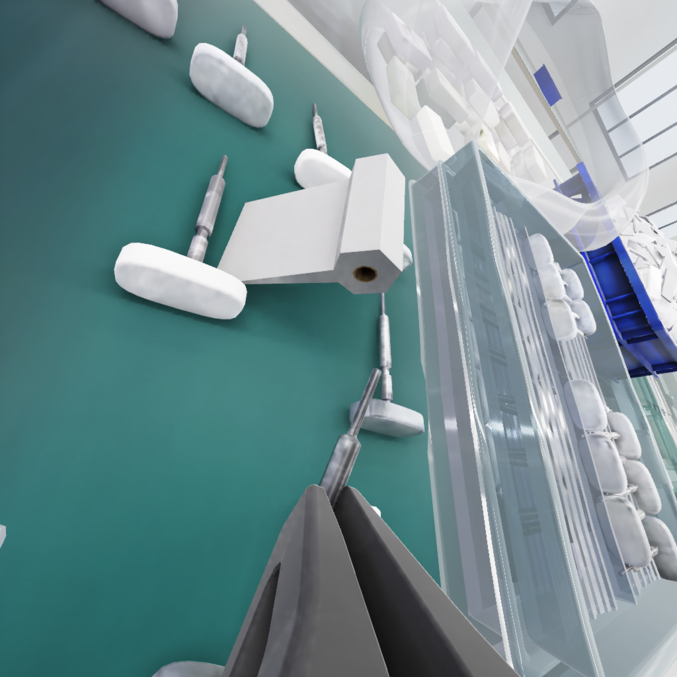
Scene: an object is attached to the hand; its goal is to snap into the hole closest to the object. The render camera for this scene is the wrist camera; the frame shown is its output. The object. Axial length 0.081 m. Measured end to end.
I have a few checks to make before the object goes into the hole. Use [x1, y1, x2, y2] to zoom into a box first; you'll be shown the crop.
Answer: [250, 220, 530, 500]
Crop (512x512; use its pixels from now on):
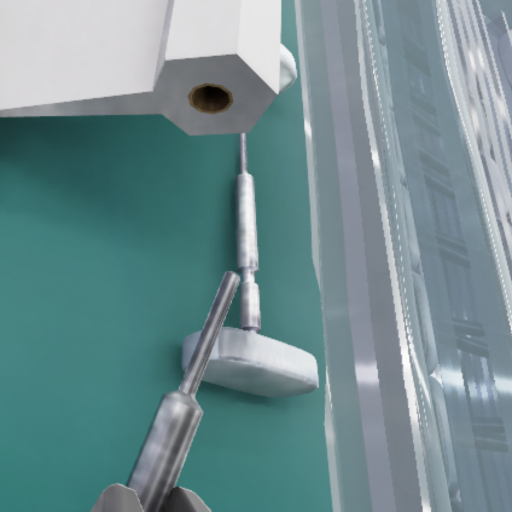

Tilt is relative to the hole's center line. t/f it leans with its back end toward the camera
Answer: false

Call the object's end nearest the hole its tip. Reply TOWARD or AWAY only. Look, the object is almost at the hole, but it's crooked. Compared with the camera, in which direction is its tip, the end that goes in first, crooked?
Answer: TOWARD

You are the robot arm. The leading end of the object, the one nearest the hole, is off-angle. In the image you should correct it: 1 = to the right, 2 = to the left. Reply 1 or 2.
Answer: 2

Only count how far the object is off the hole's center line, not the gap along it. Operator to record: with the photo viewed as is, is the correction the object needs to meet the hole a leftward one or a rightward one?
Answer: Leftward

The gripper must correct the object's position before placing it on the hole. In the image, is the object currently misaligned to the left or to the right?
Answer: To the right

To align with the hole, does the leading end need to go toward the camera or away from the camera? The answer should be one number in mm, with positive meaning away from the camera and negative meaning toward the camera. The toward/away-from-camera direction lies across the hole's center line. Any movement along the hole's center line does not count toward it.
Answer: 2

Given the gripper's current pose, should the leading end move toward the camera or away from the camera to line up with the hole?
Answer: away

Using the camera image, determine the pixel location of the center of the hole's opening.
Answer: (210,99)

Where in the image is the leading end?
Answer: (233,272)

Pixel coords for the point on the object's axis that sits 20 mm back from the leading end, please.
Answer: (180,409)

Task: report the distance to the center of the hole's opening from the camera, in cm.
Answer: 9.3 cm

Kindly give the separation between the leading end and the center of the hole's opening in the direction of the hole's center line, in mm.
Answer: 33

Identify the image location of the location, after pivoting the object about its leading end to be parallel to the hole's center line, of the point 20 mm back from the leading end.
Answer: (224,421)

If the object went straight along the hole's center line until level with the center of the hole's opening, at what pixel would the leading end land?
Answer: (245,95)

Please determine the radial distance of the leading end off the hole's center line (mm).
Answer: 6
